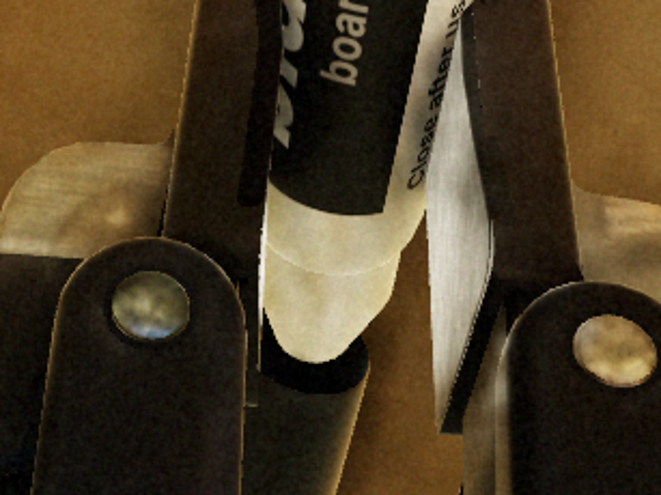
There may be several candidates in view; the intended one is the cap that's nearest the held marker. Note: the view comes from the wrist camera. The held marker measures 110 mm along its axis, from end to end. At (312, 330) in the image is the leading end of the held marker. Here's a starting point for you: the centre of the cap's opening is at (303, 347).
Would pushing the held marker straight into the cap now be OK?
No. Swing the held marker's tail end 6.1° to the right and 13.5° further from the camera, pivoting on its leading end. Shift the held marker 5 mm further from the camera. Then slide it straight in.
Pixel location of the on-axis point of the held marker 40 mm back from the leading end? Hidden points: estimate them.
(359, 53)
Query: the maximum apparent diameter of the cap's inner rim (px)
133 px
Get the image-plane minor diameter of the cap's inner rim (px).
88 px
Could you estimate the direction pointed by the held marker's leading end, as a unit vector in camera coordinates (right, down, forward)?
[-0.08, 0.72, 0.68]
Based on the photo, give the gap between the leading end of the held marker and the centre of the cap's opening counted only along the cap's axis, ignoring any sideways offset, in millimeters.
6 mm
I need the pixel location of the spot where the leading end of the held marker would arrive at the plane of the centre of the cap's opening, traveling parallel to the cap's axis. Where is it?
(296, 374)
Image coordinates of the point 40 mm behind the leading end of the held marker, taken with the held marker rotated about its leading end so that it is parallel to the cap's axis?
(427, 11)
